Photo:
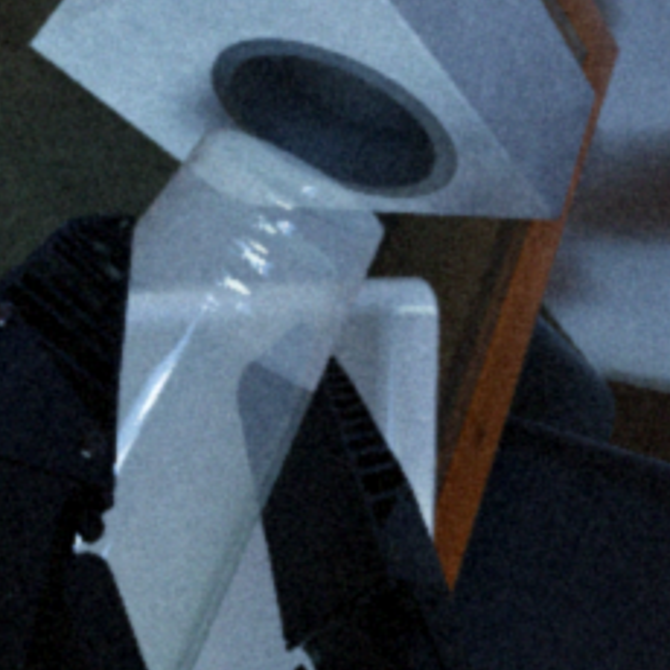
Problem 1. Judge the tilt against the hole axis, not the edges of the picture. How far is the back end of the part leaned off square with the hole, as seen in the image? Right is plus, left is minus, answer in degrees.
-4°

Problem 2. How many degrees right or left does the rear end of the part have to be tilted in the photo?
4° right.

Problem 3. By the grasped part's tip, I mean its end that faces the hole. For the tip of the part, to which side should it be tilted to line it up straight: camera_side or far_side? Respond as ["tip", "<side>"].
["tip", "far_side"]

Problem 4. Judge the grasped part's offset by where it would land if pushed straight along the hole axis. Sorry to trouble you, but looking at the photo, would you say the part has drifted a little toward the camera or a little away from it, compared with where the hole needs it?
away

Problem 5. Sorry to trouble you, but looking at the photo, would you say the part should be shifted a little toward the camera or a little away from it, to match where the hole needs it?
toward

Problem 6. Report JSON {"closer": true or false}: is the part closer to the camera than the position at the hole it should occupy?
{"closer": false}

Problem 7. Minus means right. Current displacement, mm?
2 mm

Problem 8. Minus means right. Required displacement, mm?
-2 mm

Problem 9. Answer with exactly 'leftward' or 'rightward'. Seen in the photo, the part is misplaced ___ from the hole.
leftward
